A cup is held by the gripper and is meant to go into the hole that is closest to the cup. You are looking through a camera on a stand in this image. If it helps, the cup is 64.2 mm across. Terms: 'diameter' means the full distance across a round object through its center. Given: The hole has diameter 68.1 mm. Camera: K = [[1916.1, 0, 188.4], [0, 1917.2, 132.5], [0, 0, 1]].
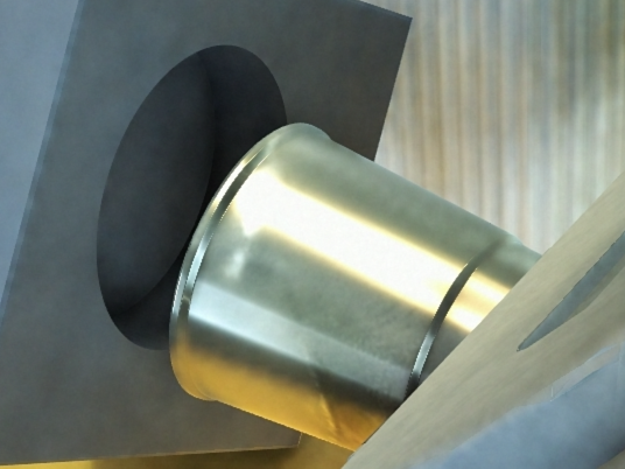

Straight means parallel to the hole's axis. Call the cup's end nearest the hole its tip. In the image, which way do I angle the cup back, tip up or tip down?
Tip down
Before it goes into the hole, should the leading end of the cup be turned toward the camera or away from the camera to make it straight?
away
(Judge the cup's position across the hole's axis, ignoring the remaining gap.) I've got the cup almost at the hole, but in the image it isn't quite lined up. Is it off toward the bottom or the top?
bottom
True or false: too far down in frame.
True
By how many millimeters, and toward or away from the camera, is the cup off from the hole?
11.8 mm away from the camera.
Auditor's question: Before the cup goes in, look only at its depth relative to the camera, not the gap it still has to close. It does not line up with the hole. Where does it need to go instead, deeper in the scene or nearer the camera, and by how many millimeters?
Nearer the camera, 11.8 mm
